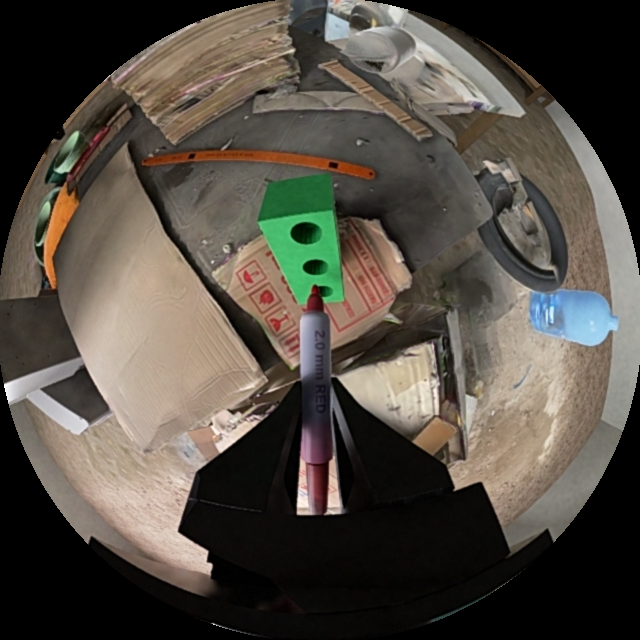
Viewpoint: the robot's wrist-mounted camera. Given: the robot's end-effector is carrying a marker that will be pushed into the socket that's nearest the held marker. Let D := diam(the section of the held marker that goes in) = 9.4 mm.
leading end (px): [315, 284]
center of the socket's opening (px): [315, 267]
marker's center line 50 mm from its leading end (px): [316, 376]
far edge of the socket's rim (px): [315, 275]
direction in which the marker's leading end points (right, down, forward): [-0.01, -0.99, 0.14]
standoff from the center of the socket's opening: 0.010 m
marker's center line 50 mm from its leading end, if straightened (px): [314, 376]
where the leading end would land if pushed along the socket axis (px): [315, 269]
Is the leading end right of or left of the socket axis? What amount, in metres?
0.000 m
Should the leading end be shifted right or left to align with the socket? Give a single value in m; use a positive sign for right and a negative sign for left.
0.000
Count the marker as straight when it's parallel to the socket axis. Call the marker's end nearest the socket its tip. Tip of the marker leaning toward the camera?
Yes
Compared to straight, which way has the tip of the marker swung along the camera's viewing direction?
Toward the camera
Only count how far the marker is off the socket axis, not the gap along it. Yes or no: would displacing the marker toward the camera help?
Yes
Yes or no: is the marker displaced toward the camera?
No
